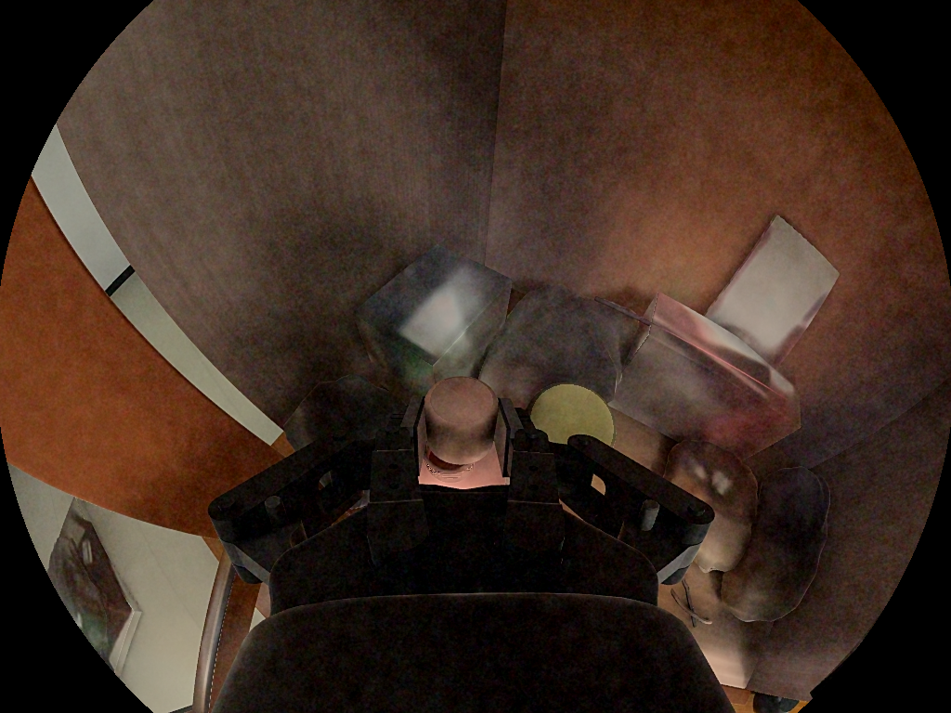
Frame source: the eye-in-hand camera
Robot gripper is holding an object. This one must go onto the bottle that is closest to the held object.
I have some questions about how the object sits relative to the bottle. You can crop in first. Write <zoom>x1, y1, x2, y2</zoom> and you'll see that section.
<zoom>400, 380, 550, 530</zoom>
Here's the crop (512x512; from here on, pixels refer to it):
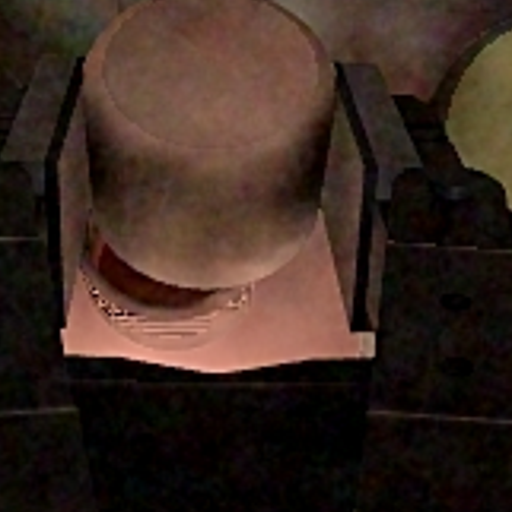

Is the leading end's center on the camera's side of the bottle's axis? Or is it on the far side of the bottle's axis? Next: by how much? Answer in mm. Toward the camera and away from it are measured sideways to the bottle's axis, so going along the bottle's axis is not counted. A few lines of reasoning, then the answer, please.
Leading end at (205, 192), bottle at (168, 223)
Gap along the axis ≈ 6.4 mm
Pushed straight on, it lands at (205, 206)
Its miss has a component of 16.1 px away from the camera
Scale that way ≈ 6.18 px/mm
Offset = 16.1 / 6.18 = 2.6 mm
Answer: 2.6 mm to the far side

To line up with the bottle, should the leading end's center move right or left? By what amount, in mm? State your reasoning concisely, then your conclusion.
Leading end at (205, 192), bottle at (168, 223)
Gap along the axis ≈ 6.4 mm
Pushed straight on, it lands at (205, 206)
Its miss has a component of 37.3 px right
Scale that way ≈ 6.62 px/mm
Offset = 37.3 / 6.62 = 5.6 mm
Answer: 5.6 mm left

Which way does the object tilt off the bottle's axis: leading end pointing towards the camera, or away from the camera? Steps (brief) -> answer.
If it were straight, the object would be seen about 20° from end-on
It's seen about 36° from end-on
Its top leans 36 - 20 = 16° away from the camera, so its leading end points towards the camera
Answer: towards
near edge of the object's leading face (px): (211, 289)
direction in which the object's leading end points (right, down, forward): [-0.06, 0.77, 0.64]
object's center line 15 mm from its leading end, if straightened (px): (205, 155)
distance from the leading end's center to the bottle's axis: 6.2 mm
